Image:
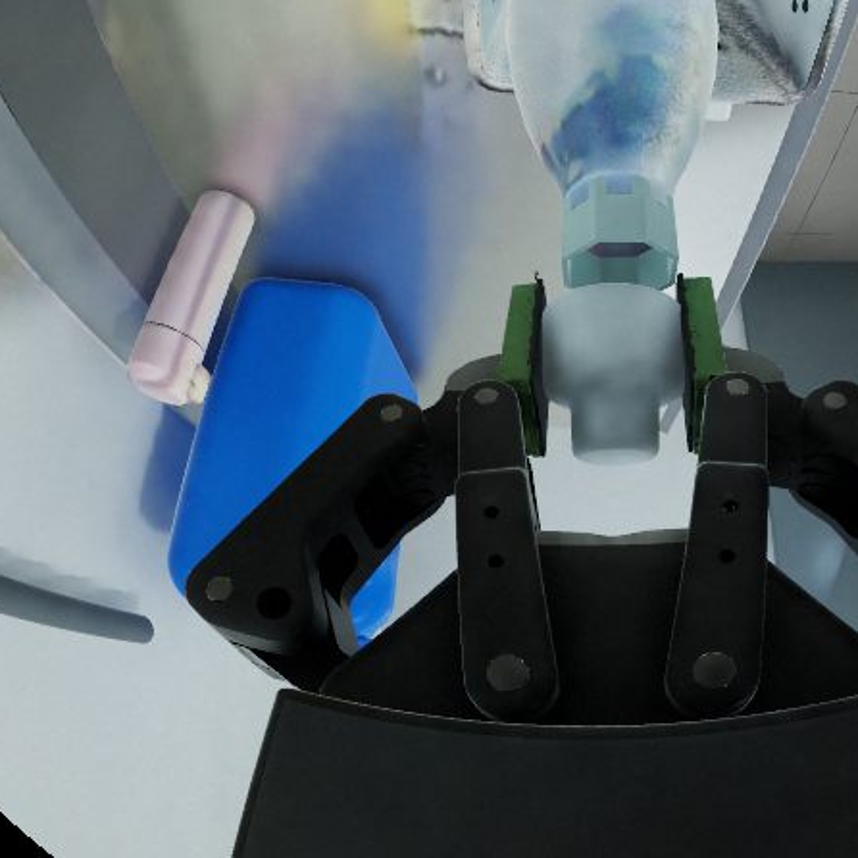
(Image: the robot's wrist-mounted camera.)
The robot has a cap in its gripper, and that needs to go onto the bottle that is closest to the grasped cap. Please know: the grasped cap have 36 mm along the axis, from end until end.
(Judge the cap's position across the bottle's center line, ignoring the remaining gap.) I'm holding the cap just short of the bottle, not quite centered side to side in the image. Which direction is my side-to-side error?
Leftward.
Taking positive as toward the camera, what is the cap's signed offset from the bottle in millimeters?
-9 mm
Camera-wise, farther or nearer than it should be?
Farther
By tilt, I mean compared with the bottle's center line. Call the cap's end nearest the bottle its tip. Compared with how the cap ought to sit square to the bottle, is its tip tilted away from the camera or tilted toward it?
Toward it
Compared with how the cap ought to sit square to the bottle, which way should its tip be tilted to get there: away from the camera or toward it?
Away from the camera
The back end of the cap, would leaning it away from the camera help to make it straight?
No
